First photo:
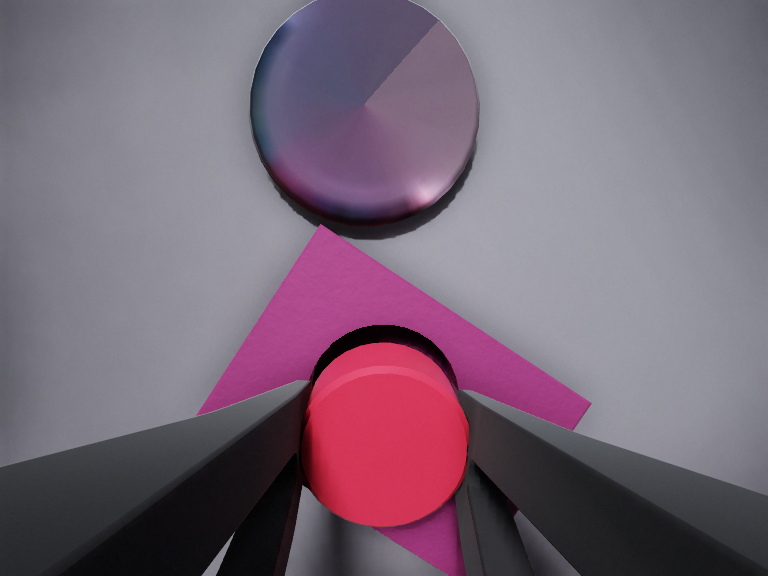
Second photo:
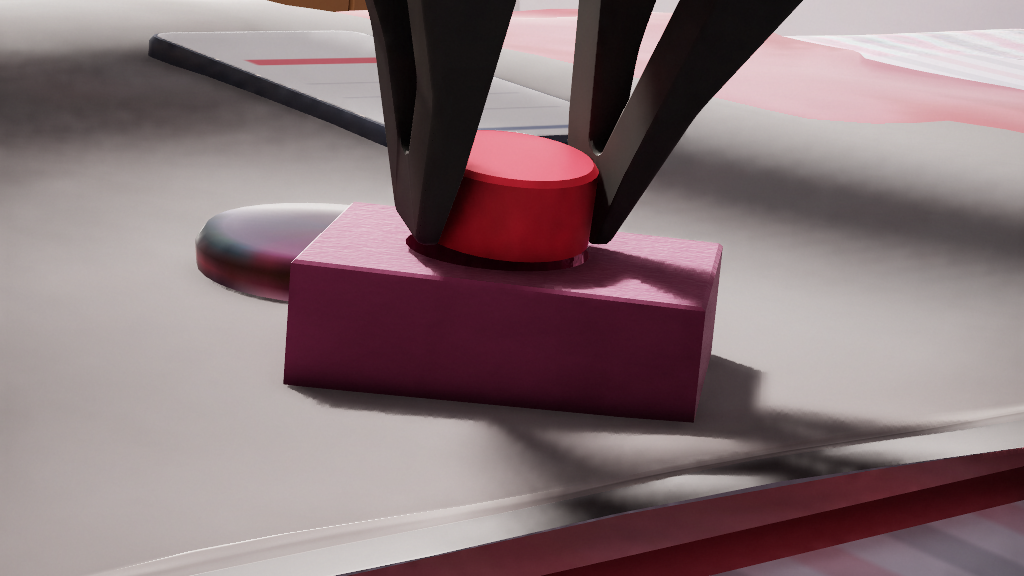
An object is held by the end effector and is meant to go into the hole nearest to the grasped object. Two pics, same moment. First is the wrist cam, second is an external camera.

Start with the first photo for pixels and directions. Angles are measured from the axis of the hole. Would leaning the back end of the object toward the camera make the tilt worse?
No
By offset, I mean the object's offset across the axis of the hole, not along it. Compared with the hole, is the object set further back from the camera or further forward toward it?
Further back
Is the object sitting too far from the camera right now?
Yes
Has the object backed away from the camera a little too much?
Yes
